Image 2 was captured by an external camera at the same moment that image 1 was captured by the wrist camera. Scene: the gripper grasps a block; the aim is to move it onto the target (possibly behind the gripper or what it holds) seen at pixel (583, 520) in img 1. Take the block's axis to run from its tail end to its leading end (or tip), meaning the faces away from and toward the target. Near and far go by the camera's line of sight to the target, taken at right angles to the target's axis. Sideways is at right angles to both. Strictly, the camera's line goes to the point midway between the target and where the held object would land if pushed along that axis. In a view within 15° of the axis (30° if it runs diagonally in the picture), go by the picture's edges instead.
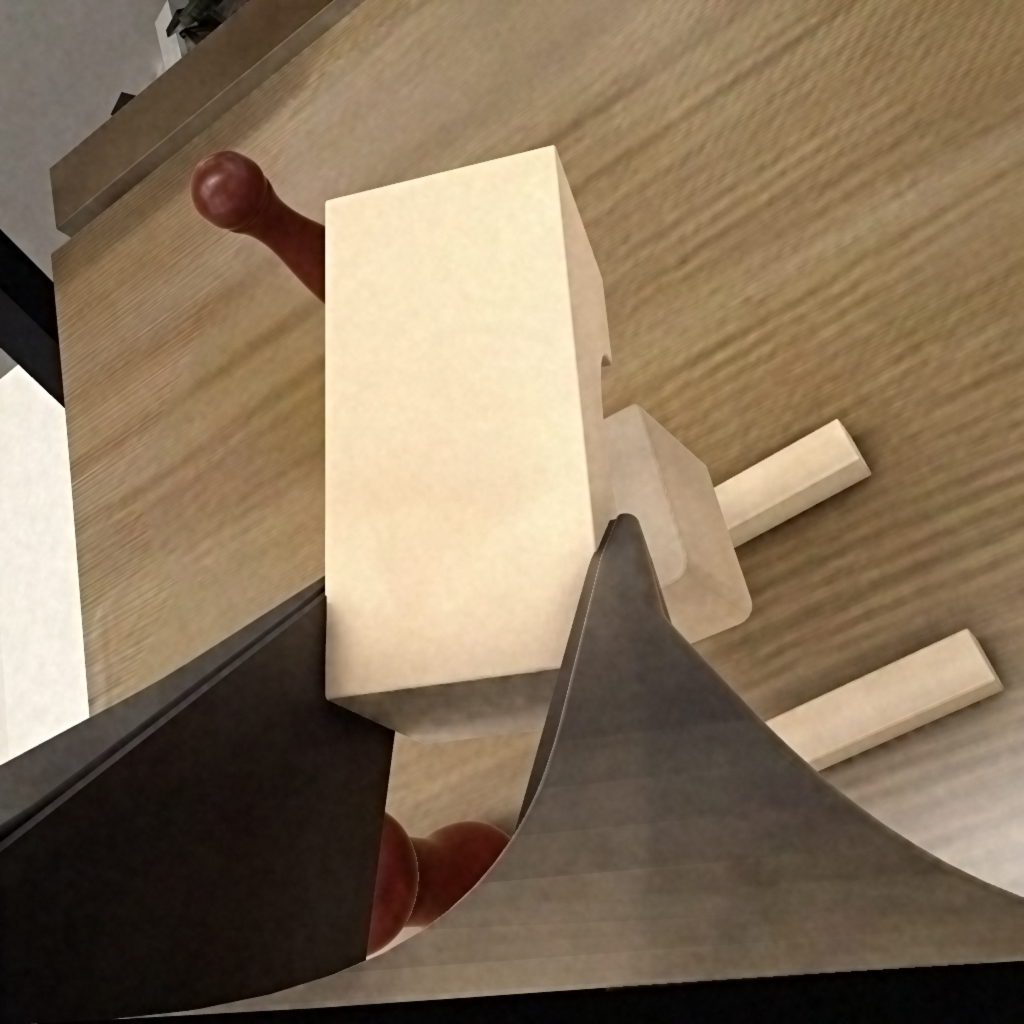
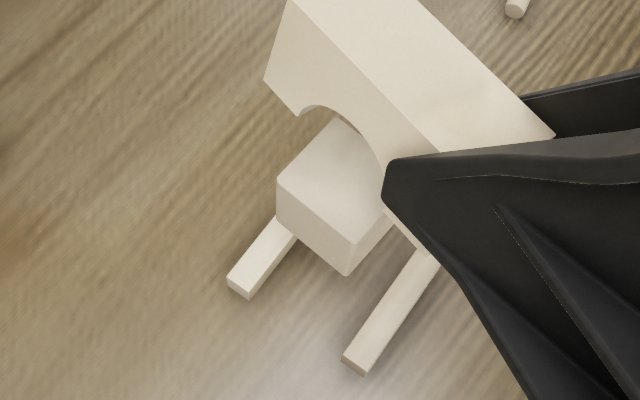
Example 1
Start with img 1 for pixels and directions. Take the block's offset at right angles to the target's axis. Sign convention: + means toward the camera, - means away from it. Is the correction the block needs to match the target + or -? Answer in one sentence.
The correction is -.
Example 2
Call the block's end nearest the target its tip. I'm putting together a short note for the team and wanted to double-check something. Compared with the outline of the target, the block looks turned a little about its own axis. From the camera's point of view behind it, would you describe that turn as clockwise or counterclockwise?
Clockwise
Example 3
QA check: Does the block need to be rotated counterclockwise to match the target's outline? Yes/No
Yes
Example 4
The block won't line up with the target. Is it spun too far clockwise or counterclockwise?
It's spun 10° too far clockwise.
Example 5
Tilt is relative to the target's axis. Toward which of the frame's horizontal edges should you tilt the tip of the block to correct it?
Toward the top edge
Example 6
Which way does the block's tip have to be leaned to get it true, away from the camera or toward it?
Toward
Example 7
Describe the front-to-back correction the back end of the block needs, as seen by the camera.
Leaning away from the camera
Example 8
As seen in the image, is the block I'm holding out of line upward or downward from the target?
downward
